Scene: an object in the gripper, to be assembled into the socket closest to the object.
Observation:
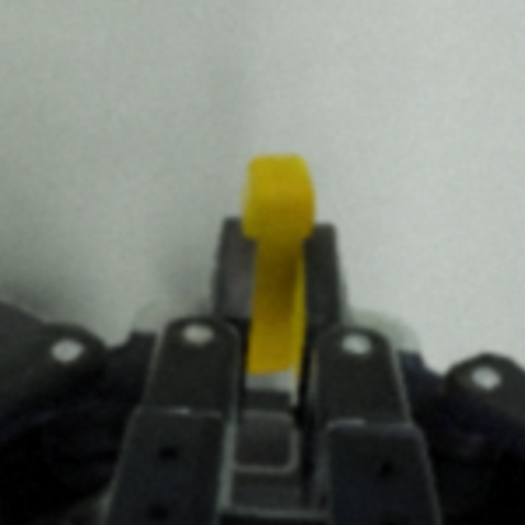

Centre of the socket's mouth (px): (259, 441)
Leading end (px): (262, 358)
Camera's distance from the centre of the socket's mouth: 20.0 cm
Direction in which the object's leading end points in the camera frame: [-0.08, 0.62, 0.78]
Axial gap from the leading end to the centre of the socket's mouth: 24 mm
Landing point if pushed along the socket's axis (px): (258, 421)
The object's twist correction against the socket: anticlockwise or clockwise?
The twist correction is clockwise.
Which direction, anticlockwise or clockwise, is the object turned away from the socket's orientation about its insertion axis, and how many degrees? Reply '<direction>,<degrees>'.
anticlockwise,8
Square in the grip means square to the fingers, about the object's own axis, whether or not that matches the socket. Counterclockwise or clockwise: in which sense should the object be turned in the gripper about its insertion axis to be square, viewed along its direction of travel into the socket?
Clockwise
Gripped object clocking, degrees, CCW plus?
+8°
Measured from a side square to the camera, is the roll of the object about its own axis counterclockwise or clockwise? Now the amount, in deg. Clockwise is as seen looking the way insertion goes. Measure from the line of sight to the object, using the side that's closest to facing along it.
10° counterclockwise
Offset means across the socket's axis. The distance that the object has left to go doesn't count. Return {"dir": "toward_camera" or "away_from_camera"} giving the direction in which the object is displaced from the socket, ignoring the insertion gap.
{"dir": "away_from_camera"}
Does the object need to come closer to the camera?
Yes.
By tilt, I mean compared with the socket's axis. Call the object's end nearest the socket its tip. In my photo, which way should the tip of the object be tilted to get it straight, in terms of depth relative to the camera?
Toward the camera
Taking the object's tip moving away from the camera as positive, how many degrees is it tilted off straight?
2°
